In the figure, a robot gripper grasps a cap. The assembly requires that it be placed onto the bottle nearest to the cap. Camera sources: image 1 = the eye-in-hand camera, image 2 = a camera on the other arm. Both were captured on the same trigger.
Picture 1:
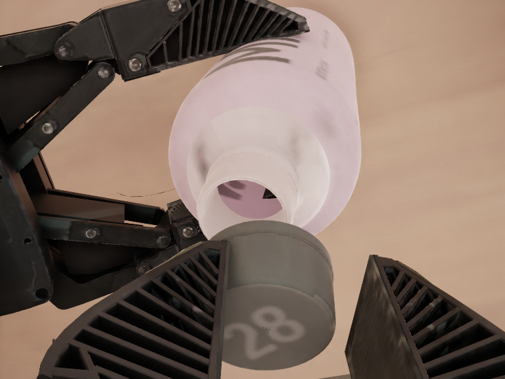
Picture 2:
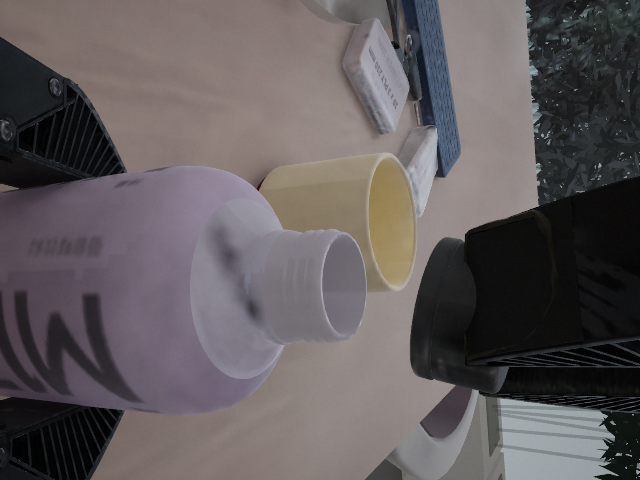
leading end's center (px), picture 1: [264, 269]
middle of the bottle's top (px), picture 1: [242, 218]
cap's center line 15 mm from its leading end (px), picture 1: [263, 322]
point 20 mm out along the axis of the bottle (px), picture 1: [228, 262]
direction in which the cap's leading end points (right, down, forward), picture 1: [0.03, -0.61, 0.79]
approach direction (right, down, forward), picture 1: [0.15, -0.44, 0.89]
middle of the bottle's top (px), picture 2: [345, 285]
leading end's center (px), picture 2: [432, 305]
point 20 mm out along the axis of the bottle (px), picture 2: [432, 284]
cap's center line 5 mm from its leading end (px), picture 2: [454, 311]
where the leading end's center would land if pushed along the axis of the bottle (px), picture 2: [358, 305]
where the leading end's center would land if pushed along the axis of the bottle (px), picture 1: [273, 230]
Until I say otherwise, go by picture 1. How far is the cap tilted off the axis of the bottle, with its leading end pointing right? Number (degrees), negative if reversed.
-9
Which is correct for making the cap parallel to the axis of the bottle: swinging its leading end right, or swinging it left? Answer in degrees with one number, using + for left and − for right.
-9
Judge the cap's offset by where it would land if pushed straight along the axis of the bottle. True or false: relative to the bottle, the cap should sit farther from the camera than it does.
False
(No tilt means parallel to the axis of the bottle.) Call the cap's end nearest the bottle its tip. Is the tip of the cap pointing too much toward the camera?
Yes
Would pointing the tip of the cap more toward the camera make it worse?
Yes
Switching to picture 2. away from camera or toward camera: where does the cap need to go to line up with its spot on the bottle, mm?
toward camera, 7.1 mm
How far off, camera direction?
7.1 mm too far from the camera.
